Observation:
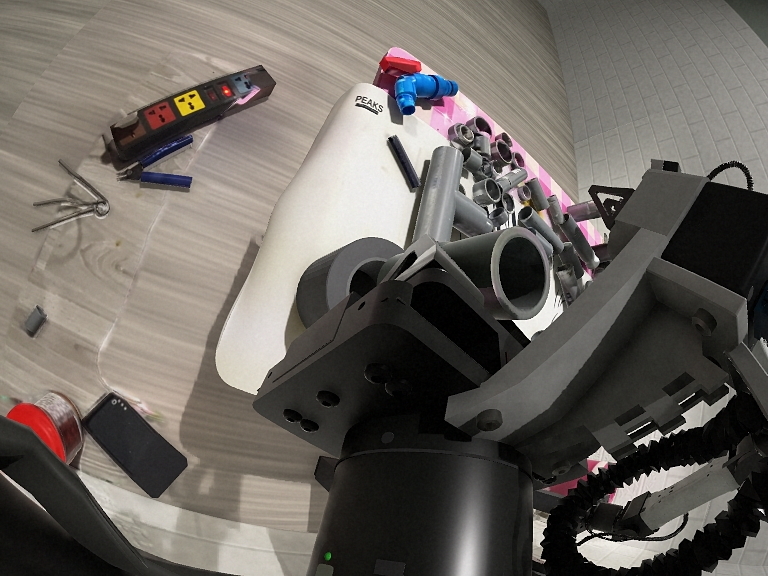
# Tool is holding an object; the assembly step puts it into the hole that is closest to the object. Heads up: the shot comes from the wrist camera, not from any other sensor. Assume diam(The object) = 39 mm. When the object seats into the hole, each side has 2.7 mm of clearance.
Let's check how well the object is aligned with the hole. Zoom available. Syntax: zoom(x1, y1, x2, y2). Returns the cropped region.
zoom(300, 120, 580, 400)
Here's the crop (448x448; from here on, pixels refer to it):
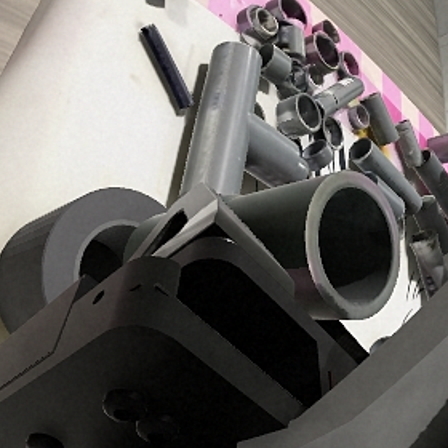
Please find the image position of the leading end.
[170, 265]
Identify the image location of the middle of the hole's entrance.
[127, 277]
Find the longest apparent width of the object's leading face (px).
103 px
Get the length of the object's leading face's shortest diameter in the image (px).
90 px
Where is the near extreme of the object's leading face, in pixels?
[122, 273]
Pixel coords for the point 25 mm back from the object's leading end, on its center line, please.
[208, 260]
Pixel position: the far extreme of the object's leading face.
[212, 257]
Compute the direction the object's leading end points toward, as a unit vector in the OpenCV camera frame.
[-0.44, 0.05, 0.90]
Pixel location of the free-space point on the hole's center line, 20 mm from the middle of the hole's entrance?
[156, 272]
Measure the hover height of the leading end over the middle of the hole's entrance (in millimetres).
25.5 mm
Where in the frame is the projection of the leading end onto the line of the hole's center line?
[164, 271]
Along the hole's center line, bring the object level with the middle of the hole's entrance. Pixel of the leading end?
[132, 272]
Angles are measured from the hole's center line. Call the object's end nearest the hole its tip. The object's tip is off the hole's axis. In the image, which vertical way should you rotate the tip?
Down
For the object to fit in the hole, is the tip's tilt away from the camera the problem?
Yes
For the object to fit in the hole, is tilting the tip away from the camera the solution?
No
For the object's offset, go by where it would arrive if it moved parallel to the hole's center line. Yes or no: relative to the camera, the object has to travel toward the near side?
Yes
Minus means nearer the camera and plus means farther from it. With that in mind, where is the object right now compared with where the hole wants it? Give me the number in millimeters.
+2.9 mm
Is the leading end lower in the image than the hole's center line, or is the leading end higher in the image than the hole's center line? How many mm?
Higher, 1.9 mm
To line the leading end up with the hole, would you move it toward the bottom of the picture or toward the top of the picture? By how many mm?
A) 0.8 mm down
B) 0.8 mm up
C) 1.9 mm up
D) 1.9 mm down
D
